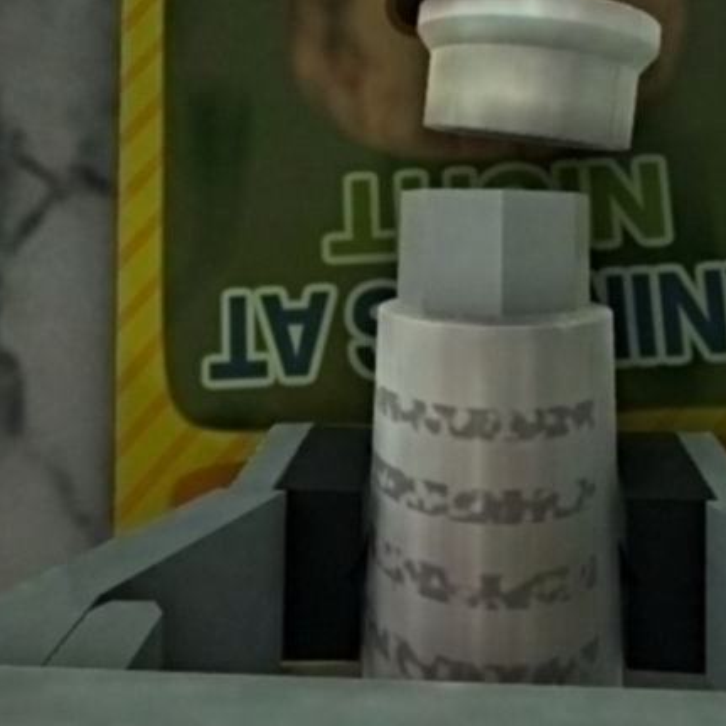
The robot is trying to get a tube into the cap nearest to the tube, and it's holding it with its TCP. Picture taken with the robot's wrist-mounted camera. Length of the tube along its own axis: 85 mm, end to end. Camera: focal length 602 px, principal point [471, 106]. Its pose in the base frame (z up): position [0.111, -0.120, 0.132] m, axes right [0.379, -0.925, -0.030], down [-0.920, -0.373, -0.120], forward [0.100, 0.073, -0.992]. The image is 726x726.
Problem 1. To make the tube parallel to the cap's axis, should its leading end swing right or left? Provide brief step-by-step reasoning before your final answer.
Leading end at [495, 192]
50 mm back along its center line: [491, 636]
If it were straight, that would be at [447, 605]
The difference has a component of 46.1 px right
At about 8.57 px/mm, that's 46.1 / 8.57 = 5.4 mm
Its tail end leans asin(5.4 / 50) = 6° that way, so its leading end points left
So: Right
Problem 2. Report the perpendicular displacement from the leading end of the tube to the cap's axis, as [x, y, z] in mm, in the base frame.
[1.1, -3.2, -7.3]
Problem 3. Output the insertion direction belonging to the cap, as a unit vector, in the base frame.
[0.96, 0.27, 0.03]
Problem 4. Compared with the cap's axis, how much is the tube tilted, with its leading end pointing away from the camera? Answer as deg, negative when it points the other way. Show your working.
Leading end at [495, 192]
50 mm back along its center line: [491, 636]
If it were straight, that would be at [447, 605]
The difference has a component of 28.4 px closer to the camera
At about 6.47 px/mm, that's 28.4 / 6.47 = 4.4 mm
Its tail end leans asin(4.4 / 50) = 5° that way, so its leading end points farther from the camera
So: 5
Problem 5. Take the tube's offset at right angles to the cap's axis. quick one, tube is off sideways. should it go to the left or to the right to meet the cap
to the right
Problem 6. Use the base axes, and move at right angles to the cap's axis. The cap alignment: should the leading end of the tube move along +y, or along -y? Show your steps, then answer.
Move right ≈ 3.1 mm, along [0.26, -0.96, 0.03]
Move farther from the camera ≈ 7.4 mm, along [0.04, -0.02, -1.00]
y: 3.1 × -0.96 + 7.4 × -0.02 = -3.1 mm
So: -y
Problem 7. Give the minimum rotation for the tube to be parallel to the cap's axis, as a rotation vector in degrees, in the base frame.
[2, -5, -6]
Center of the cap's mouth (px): [524, 138]
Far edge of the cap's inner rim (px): [523, 141]
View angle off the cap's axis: 88°
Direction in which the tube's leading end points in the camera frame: [0.02, -0.98, 0.18]
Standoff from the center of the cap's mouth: 7.6 mm
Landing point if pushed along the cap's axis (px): [502, 133]
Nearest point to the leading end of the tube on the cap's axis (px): [518, 192]
